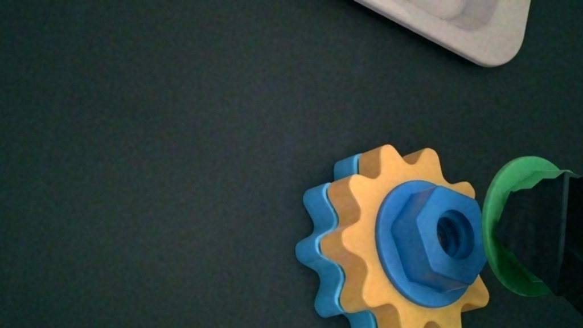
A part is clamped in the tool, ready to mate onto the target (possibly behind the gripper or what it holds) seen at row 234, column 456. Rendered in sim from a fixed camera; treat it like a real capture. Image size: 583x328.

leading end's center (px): (527, 226)
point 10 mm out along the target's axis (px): (484, 226)
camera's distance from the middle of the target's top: 38.4 cm
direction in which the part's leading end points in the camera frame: [-0.64, 0.04, 0.77]
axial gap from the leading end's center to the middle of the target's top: 2.4 cm
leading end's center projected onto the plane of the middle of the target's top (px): (460, 245)

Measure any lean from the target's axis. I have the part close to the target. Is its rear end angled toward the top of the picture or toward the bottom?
Bottom

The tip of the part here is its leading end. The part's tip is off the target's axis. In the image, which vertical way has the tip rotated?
Up
